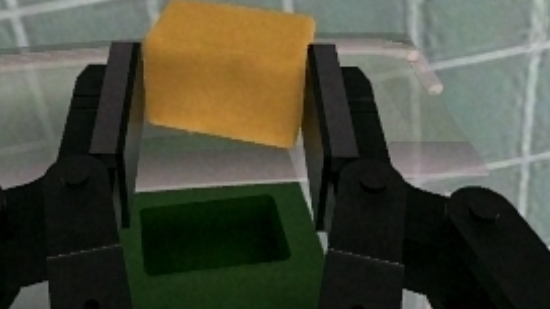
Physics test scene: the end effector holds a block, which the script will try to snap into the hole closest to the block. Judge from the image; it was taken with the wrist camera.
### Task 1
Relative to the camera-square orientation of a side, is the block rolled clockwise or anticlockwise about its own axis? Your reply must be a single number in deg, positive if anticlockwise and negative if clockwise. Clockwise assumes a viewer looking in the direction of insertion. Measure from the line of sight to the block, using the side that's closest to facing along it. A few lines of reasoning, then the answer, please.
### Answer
Across its leading end, its midline runs from (159, 99) to (302, 123)
Square to the camera, that would run from (156, 109) to (303, 112)
So it's rolled about 14° clockwise
=> -14
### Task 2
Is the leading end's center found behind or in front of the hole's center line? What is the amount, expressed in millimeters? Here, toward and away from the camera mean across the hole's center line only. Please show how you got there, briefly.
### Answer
Leading end at (229, 111), hole at (212, 232)
Gap along the axis ≈ 35.3 mm
Pushed straight in, it lands at (230, 218)
Its miss has a component of 14.4 px away from the viewer
Scale that way ≈ 2.84 px/mm
Offset = 14.4 / 2.84 = 5.1 mm
=> 5.1 mm behind
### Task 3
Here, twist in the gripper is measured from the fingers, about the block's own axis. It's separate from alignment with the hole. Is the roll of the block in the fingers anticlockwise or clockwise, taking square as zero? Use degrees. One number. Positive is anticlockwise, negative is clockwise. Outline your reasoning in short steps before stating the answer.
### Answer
Across its leading end, its midline runs from (159, 99) to (302, 123)
Square in the fingers, that would run from (156, 110) to (303, 112)
So it's rolled about 15° clockwise
=> -15
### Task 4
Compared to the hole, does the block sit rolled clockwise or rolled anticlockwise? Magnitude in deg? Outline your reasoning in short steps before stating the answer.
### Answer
Across its leading end, its midline runs from (159, 99) to (302, 123)
Matched to the hole, that would run from (156, 117) to (301, 105)
So it's rolled about 24° clockwise
=> 24° clockwise
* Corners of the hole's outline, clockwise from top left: (138, 208), (272, 193), (292, 259), (144, 277)
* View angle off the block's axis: 53°
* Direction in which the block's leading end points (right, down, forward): [0.01, 0.89, 0.46]
